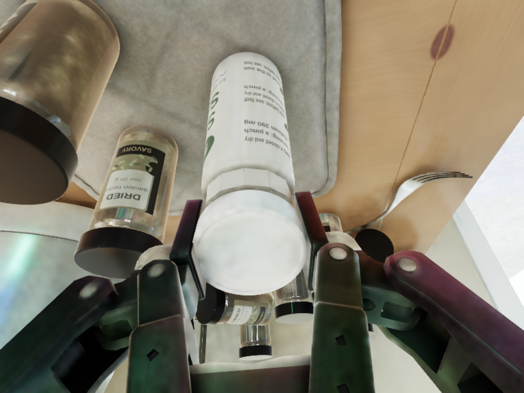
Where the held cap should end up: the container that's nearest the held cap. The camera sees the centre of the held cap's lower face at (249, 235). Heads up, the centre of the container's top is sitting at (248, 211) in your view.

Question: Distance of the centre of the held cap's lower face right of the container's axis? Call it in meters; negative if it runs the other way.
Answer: 0.000
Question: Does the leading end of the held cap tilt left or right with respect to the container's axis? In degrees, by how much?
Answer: 0.3 degrees right
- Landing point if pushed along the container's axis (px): (249, 212)
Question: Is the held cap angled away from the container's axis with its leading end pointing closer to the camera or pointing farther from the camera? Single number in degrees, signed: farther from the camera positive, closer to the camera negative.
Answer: 23.5
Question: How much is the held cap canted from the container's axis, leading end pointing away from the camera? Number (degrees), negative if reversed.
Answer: 23.5
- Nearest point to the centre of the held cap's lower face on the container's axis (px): (249, 234)
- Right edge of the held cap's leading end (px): (302, 233)
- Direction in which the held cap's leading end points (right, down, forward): [-0.05, -0.51, 0.86]
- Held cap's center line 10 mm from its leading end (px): (250, 252)
